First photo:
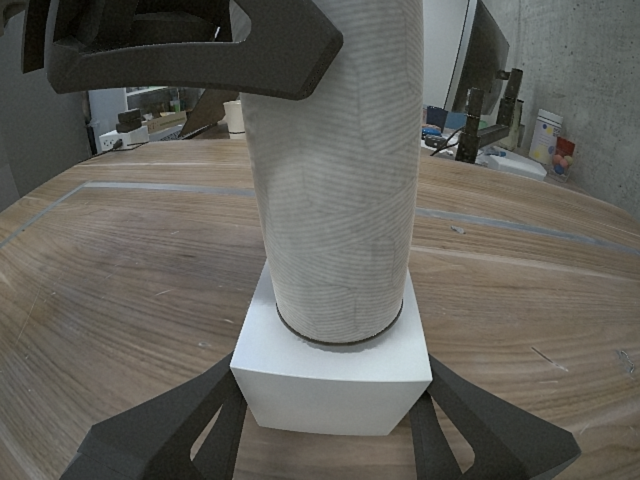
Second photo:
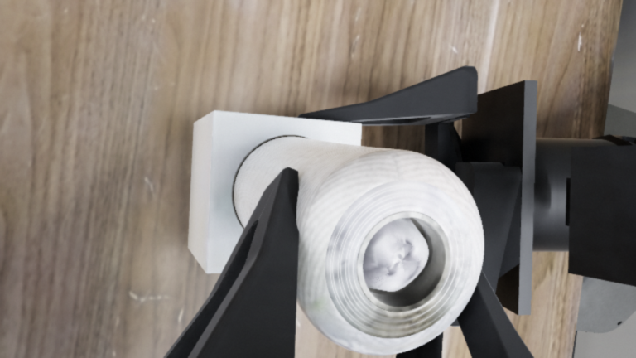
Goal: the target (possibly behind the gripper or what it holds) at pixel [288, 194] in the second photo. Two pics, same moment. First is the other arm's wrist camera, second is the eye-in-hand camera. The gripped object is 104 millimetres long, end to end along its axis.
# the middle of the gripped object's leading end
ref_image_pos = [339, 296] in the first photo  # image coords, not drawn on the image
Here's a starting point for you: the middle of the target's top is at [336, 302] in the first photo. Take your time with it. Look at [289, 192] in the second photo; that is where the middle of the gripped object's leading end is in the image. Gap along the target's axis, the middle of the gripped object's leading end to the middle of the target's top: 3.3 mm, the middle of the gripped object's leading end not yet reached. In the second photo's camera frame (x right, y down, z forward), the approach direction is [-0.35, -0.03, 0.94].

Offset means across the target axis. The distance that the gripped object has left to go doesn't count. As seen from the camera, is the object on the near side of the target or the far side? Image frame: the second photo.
near
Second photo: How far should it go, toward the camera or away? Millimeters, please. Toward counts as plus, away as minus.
-0.7 mm
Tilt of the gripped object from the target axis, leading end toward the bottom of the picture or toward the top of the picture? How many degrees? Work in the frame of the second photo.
6° up
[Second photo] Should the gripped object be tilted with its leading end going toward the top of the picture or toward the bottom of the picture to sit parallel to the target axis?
Down
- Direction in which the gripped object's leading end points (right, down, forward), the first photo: [0.06, 0.85, 0.52]
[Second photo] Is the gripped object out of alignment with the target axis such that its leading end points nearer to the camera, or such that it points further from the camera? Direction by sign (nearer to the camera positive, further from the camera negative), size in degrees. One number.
-2
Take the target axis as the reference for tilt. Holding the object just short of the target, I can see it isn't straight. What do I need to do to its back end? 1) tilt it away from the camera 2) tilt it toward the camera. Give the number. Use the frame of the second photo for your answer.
1
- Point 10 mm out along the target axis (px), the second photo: [295, 196]
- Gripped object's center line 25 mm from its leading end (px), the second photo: [306, 202]
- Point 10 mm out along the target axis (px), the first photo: [338, 284]
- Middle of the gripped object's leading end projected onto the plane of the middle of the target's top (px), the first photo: [338, 302]
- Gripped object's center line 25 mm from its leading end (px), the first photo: [337, 239]
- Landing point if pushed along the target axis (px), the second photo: [287, 192]
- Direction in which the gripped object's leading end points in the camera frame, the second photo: [-0.30, -0.12, 0.95]
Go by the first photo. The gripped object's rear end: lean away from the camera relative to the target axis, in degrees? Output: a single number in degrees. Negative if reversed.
+3
